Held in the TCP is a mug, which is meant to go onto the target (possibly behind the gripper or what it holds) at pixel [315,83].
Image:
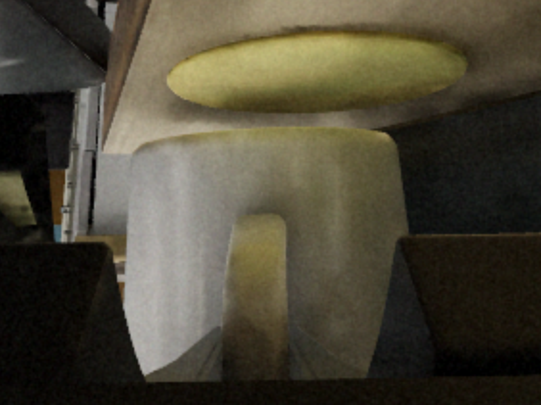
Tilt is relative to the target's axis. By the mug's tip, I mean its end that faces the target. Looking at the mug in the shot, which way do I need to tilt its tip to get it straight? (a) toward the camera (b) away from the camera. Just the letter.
b
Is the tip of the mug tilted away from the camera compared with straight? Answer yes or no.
no
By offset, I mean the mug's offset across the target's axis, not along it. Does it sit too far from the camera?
Yes.
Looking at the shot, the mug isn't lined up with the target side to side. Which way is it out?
Left
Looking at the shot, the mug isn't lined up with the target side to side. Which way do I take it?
Right
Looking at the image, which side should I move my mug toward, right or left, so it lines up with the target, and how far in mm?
Right, 14.5 mm
